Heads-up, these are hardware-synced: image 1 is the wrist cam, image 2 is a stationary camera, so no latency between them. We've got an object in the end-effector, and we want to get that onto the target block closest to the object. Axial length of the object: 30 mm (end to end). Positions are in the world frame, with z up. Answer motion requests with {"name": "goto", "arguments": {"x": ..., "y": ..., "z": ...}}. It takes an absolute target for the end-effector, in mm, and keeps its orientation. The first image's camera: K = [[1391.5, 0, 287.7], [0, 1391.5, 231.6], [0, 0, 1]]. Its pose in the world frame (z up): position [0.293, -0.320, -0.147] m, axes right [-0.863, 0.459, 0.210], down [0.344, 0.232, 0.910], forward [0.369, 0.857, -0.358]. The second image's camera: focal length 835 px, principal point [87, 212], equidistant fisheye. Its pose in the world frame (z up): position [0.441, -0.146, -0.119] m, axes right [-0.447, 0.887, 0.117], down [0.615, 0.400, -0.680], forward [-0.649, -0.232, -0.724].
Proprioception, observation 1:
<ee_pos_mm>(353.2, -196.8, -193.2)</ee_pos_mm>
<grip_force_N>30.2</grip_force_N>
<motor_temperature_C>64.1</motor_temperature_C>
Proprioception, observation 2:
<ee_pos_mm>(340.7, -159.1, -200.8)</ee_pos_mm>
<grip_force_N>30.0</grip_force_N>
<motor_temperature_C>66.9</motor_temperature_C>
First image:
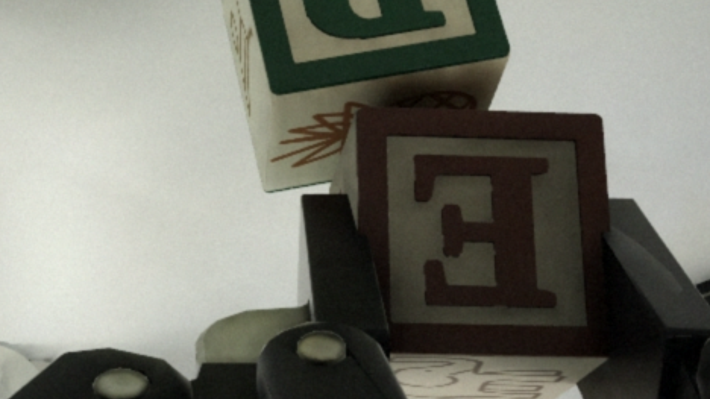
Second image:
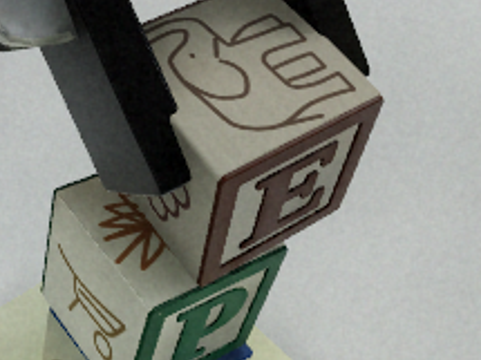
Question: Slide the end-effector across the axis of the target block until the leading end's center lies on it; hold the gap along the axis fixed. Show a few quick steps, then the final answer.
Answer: Now at (340.7, -159.1, -200.8)
Move by (7.3, -5.1, 0.0)
x: 340.7 + 7.3 = 348.0
y: -159.1 - 5.1 = -164.2
z: -200.8 + 0.0 = -200.8
Final answer: {"name": "goto", "arguments": {"x": 348.0, "y": -164.2, "z": -200.8}}
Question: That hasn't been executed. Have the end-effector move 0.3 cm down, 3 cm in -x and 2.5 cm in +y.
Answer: {"name": "goto", "arguments": {"x": 310.7, "y": -134.1, "z": -203.8}}
